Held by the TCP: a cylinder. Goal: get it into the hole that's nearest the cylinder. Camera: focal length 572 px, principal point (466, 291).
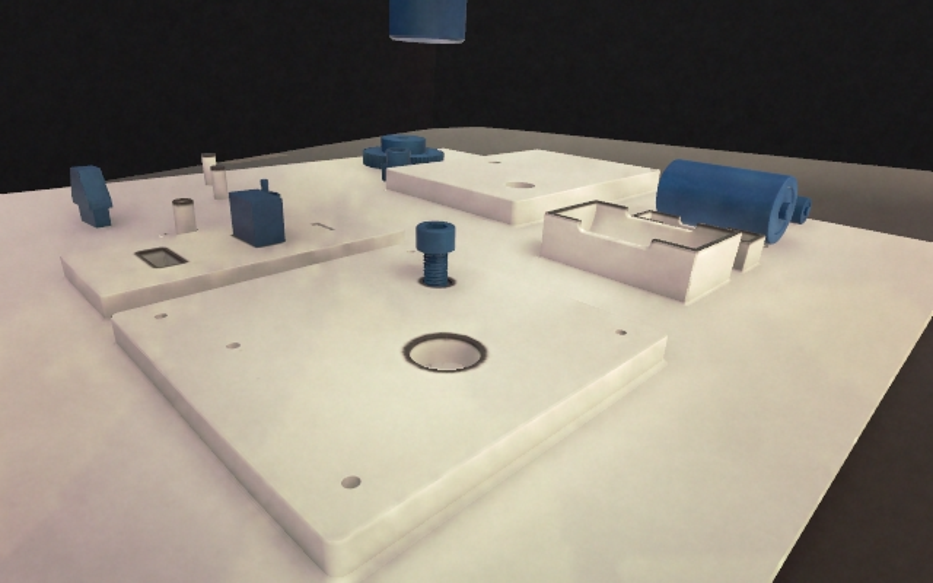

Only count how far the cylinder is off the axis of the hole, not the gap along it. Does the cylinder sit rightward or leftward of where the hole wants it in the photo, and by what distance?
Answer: Leftward, 6 mm
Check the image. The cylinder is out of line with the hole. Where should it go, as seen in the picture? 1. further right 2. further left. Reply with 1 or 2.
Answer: 1
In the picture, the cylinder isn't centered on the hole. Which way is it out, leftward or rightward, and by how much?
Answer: Leftward, 6 mm
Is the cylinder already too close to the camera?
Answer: No
